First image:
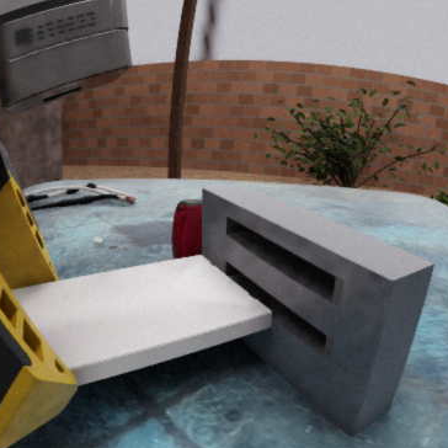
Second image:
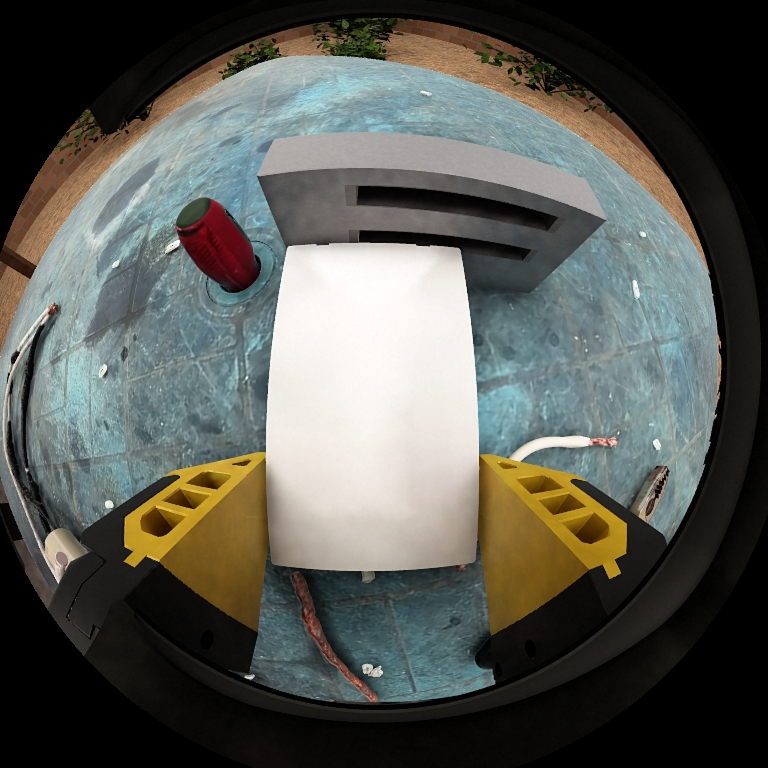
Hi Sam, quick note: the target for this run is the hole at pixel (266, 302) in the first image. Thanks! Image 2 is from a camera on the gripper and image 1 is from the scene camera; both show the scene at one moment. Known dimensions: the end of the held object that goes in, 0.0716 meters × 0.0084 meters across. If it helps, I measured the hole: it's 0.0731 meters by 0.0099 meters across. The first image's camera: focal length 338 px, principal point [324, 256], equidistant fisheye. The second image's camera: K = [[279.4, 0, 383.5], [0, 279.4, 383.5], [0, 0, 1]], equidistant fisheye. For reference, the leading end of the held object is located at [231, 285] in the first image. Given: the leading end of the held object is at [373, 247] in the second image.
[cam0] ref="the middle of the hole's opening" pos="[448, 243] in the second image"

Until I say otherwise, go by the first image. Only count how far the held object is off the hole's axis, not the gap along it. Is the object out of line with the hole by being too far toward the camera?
No
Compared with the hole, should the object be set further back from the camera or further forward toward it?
Further forward
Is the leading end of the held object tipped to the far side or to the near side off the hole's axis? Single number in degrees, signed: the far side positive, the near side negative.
2
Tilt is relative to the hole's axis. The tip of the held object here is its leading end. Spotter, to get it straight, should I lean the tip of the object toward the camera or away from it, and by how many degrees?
Toward the camera, 2°
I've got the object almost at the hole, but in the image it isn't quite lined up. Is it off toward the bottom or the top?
top
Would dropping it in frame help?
Yes
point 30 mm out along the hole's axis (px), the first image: [202, 321]
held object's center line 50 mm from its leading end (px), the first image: [134, 307]
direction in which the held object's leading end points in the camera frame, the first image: [0.71, -0.15, 0.69]
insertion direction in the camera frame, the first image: [0.72, -0.17, 0.67]
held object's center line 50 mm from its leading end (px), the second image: [372, 362]
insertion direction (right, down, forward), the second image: [0.01, -0.98, 0.17]
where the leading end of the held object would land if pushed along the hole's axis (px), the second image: [373, 247]
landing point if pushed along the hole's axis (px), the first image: [231, 285]
